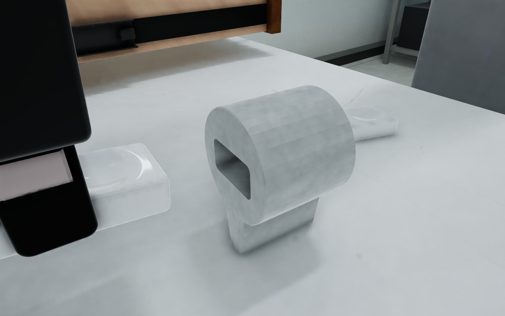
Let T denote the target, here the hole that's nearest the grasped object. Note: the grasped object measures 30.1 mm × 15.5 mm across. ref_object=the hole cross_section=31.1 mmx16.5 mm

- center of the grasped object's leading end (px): (157, 174)
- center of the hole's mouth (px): (231, 167)
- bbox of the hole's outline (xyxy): [213, 136, 250, 202]
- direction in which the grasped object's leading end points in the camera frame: [0.83, -0.20, 0.52]
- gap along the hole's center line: 29.8 mm
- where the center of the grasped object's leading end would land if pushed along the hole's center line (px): (225, 152)

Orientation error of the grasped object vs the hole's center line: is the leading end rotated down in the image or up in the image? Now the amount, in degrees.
down, 5 deg

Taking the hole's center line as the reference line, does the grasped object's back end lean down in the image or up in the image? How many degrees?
up, 5 deg

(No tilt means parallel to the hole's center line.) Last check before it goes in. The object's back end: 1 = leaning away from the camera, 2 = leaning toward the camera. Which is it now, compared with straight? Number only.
2

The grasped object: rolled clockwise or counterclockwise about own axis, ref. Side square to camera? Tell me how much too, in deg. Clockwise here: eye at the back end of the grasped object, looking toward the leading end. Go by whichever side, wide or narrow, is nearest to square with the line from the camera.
clockwise, 35 deg

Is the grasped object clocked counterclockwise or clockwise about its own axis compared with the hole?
clockwise

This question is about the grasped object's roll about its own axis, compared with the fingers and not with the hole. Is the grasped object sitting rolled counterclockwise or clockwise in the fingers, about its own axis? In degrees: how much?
clockwise, 1 deg
